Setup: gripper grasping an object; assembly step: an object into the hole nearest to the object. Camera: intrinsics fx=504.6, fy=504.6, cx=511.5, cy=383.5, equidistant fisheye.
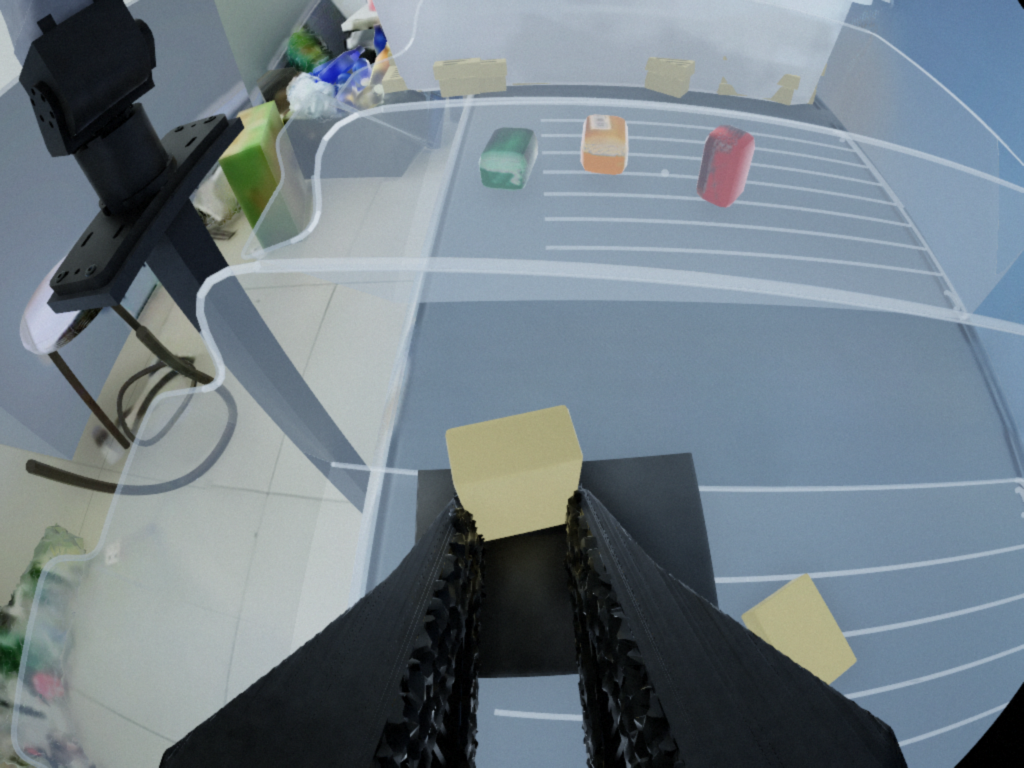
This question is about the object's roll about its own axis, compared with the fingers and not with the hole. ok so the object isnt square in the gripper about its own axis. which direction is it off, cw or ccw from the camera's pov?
ccw
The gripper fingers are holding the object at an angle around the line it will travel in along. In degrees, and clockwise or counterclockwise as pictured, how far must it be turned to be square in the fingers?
11 degrees, clockwise
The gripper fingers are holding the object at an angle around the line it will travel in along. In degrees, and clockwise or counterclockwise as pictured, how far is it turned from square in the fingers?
11 degrees, counterclockwise
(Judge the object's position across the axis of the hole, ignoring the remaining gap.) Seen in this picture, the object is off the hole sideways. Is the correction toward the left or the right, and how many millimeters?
Toward the right, 1 mm
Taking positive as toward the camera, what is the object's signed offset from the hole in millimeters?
+2 mm
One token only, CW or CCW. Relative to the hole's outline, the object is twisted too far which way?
CCW
